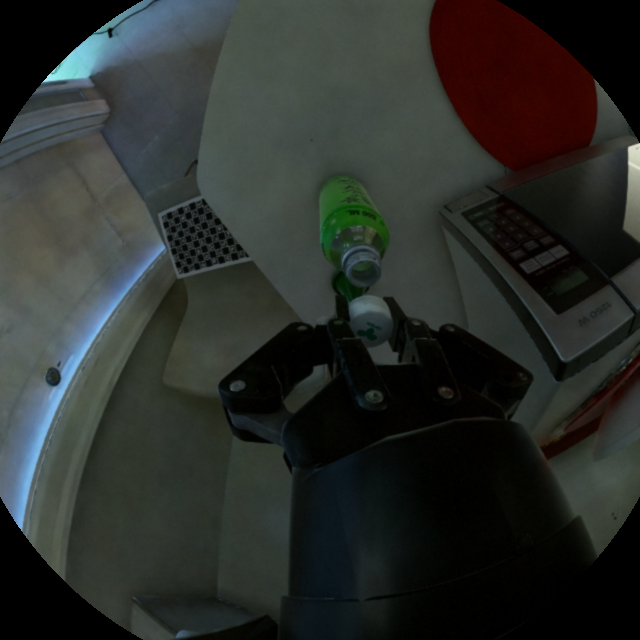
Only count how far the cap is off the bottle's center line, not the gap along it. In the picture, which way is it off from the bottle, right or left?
left

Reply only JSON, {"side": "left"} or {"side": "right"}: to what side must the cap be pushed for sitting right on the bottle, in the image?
{"side": "right"}

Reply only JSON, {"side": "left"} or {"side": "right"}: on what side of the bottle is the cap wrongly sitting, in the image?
{"side": "left"}

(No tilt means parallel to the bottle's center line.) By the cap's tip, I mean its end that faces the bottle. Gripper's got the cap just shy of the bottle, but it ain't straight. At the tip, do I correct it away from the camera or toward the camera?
Toward

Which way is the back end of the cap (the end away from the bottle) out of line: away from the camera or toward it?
Toward it

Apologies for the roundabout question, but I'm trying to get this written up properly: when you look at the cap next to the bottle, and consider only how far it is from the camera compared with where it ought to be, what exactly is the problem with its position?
It's too far from the camera
